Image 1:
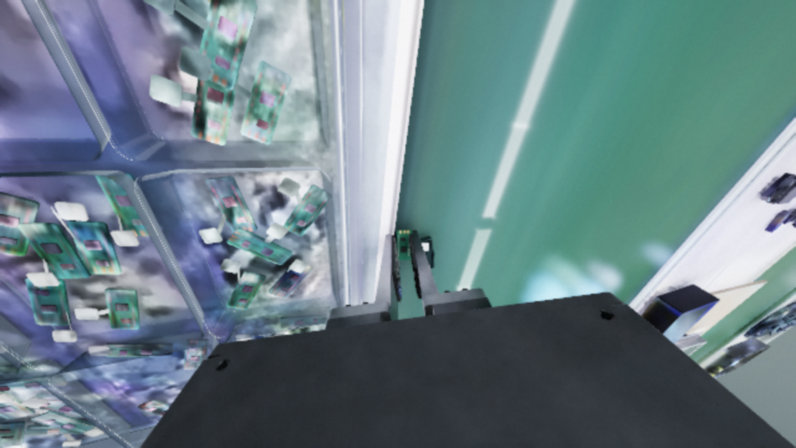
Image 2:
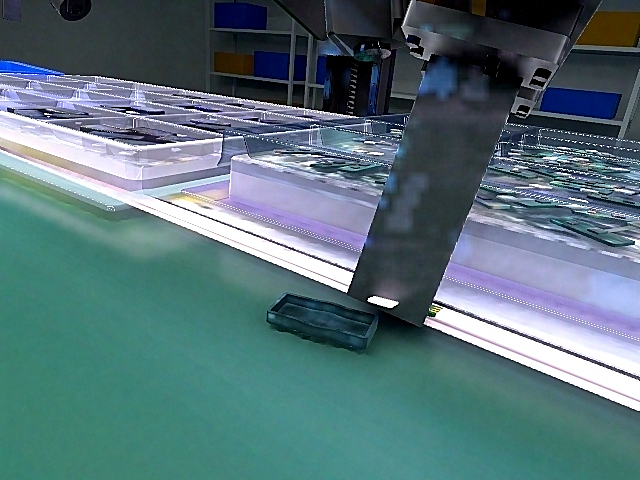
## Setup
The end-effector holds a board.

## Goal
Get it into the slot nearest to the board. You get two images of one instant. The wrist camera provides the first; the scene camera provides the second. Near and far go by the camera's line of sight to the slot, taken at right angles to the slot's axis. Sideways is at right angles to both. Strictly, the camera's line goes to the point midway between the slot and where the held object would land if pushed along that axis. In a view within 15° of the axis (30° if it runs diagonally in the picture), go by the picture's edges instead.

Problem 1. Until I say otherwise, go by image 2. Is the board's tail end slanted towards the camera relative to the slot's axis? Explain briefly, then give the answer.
Leading end at [396, 302]
10 mm back along its center line: [402, 273]
If it were straight, that would be at [400, 275]
The difference has a component of 2.9 px away from the camera
At about 1.27 px/mm, that's 2.9 / 1.27 = 2.3 mm
Its tail end leans asin(2.3 / 10) = 13° that way, so its leading end points towards the camera
=> no

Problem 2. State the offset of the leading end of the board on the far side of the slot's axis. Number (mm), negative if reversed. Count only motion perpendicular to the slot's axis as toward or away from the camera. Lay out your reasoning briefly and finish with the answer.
Image 2: leading end at [396, 302], slot at [323, 313]
Image 1: leading end at [403, 245], slot at [424, 256]
Let g be the gap along the axis, d the offset away from image 2's camera, and s the offset to the right in image 2
s ≈ 22.9 mm
In image 2 it looks 6.2 mm out along the axis: 0.87 g + 0.5 d - 0.05 s = 6.2
In image 1 it looks -9.1 mm across the axis (right is positive): -1.0 d + 0.08 s = -9.1
Solving: g = 2.2 mm, d = 10.9 mm
=> 10.9

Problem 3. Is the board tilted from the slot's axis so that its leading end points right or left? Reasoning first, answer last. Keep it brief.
Leading end at [396, 302]
10 mm back along its center line: [402, 273]
If it were straight, that would be at [400, 275]
The difference has a component of 1.6 px right
At about 3.11 px/mm, that's 1.6 / 3.11 = 0.5 mm
Its tail end leans asin(0.5 / 10) = 3° that way, so its leading end points left
=> left

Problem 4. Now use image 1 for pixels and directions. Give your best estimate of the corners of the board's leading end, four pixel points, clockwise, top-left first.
[396, 229], [412, 229], [410, 258], [396, 259]

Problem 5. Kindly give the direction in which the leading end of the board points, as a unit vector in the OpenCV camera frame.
[-0.05, -0.58, 0.81]

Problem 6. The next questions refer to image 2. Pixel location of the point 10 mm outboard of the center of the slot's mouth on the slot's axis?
[326, 285]

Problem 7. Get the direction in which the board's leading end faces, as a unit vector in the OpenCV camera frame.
[-0.17, 0.98, 0.14]

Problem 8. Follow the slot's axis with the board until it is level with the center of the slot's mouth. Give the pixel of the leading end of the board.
[395, 307]

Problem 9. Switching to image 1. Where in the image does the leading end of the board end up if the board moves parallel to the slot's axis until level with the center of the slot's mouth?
[403, 243]
